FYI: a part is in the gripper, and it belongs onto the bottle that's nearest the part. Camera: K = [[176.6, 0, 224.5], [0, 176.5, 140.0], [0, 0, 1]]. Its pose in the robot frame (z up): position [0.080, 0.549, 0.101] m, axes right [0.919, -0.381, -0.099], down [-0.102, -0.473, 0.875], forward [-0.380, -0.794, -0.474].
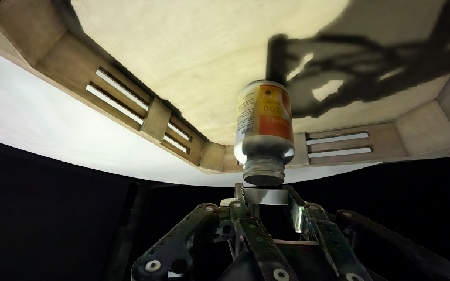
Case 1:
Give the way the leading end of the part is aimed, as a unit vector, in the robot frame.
[0.04, 0.23, -0.97]
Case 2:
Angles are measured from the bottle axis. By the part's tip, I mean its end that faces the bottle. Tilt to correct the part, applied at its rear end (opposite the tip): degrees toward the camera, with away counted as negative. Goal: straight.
13°
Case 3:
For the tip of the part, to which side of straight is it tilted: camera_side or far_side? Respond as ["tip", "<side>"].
["tip", "camera_side"]
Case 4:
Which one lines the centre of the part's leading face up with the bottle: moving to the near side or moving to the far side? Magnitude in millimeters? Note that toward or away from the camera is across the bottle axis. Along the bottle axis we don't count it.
Hard to tell from this view: somewhere between 12.0 mm to the near side and 1.0 mm to the far side. I'd look again from closer, or from another side.
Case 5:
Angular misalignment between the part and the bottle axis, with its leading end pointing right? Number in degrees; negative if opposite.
0
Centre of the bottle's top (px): x=263, y=181
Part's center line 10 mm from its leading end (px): x=264, y=200
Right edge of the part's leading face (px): x=288, y=189
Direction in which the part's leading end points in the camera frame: [0.04, -0.96, 0.27]
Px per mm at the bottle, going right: 1.2
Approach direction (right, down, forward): [0.10, -0.87, 0.47]
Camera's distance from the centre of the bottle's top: 16.2 cm
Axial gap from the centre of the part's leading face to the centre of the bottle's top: 6.0 mm
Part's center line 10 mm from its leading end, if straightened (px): x=264, y=200
